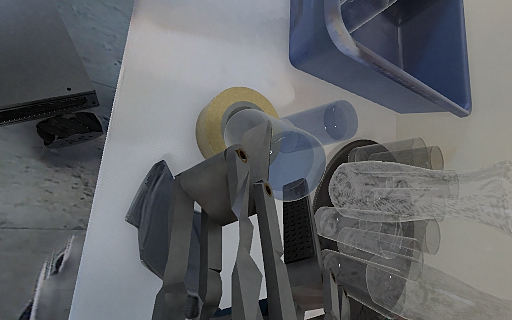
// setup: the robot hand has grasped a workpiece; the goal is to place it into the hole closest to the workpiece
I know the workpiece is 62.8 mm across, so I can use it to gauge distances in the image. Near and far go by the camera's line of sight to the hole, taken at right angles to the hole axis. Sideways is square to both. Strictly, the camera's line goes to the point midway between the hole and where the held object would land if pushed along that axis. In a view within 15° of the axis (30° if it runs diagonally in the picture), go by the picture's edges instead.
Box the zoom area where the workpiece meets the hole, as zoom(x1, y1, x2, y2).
zoom(150, 40, 330, 220)
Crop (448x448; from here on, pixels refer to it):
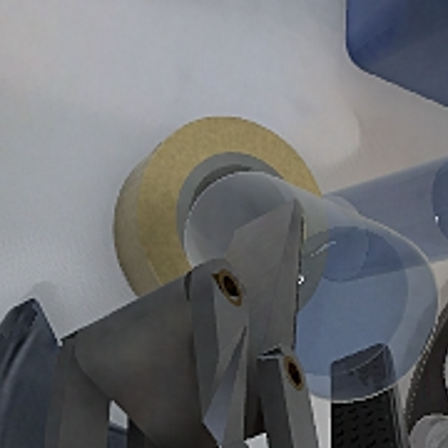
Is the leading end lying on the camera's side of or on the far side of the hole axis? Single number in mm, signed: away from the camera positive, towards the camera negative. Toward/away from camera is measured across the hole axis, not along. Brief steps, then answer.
Leading end at [248, 236], hole at [244, 224]
Gap along the axis ≈ 22.3 mm
Pushed straight in, it lands at [226, 244]
Its miss has a component of 23.3 px towards the camera
Scale that way ≈ 1.61 px/mm
Offset = 23.3 / 1.61 = 14.5 mm
Answer: -14.5
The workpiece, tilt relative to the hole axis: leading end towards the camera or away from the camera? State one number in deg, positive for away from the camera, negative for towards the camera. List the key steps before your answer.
Leading end at [248, 236]
50 mm back along its center line: [281, 261]
If it were straight, that would be at [309, 215]
The difference has a component of 34.6 px towards the camera
At about 1.97 px/mm, that's 34.6 / 1.97 = 17.6 mm
Its back end leans asin(17.6 / 50) = 21° that way, so its leading end points away from the camera
Answer: +21
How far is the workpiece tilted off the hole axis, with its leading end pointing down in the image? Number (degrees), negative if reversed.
-15
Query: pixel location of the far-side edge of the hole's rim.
[289, 208]
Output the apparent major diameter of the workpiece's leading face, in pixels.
128 px
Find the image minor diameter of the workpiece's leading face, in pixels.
120 px
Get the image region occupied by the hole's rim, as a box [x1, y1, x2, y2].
[189, 165, 292, 283]
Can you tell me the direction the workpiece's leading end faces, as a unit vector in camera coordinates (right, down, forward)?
[-0.29, -0.31, 0.91]
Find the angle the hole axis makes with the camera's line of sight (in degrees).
32°
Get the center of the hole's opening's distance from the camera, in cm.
28.7 cm
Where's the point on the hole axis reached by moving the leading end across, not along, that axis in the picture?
[266, 215]
